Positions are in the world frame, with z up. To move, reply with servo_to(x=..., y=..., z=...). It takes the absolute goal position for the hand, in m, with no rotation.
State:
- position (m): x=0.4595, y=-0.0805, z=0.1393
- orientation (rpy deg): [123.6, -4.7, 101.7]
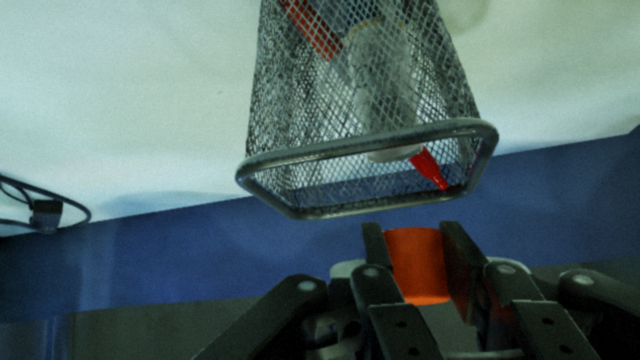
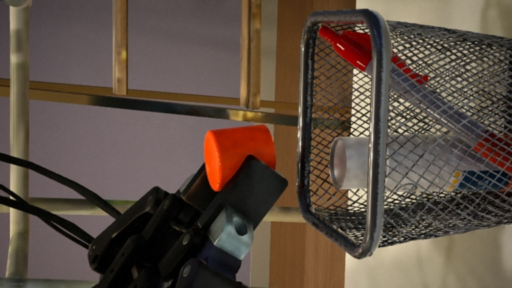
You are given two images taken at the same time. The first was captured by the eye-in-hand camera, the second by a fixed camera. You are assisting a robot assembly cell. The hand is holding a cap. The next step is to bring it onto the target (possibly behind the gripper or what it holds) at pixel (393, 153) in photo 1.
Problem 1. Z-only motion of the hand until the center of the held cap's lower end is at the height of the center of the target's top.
servo_to(x=0.4595, y=-0.0805, z=0.1060)
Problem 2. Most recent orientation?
[123.6, -4.7, 101.7]
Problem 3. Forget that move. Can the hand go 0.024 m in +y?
servo_to(x=0.4595, y=-0.0565, z=0.1393)
